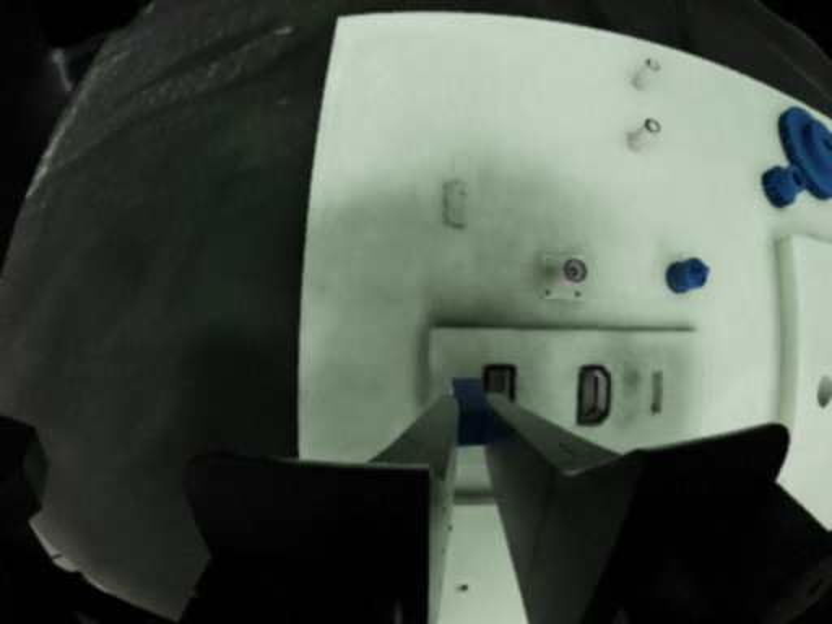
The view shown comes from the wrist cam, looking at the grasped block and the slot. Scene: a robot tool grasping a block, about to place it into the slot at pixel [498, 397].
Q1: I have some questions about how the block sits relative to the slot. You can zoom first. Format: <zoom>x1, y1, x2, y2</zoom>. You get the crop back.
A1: <zoom>380, 320, 550, 490</zoom>
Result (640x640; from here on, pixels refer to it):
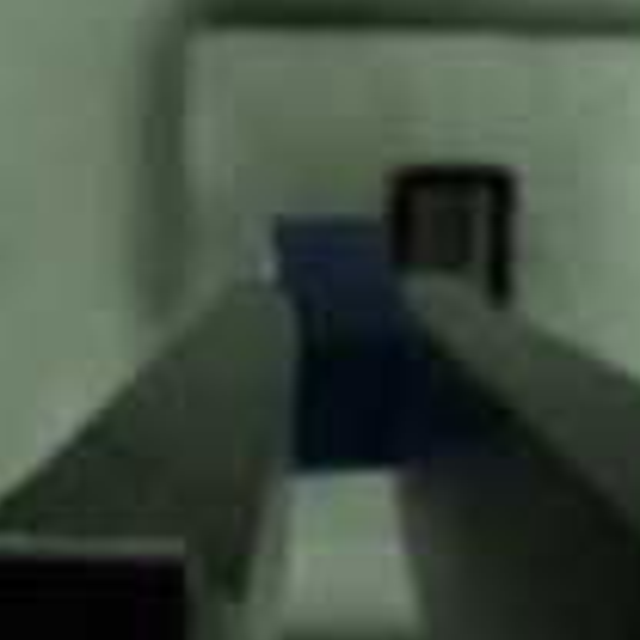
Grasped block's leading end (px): (314, 309)
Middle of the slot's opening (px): (448, 292)
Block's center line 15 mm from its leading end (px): (331, 359)
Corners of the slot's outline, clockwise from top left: (412, 188), (491, 189), (483, 392), (404, 392)
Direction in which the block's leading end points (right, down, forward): [0.03, -0.03, 1.00]

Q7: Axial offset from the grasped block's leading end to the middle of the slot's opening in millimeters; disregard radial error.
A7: Can't tell exactly from nearly end-on: probably 0 to 15 mm. A look from the side would settle it.
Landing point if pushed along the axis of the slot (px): (306, 294)

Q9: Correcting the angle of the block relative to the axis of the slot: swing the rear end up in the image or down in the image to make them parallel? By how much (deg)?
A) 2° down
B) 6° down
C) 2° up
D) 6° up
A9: D

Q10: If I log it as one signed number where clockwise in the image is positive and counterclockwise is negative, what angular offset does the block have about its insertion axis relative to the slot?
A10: -3°

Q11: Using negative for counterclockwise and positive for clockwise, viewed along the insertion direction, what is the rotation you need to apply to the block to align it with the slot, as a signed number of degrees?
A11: +3°

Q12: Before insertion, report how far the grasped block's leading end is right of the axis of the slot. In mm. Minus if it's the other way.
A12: -13
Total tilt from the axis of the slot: 6°
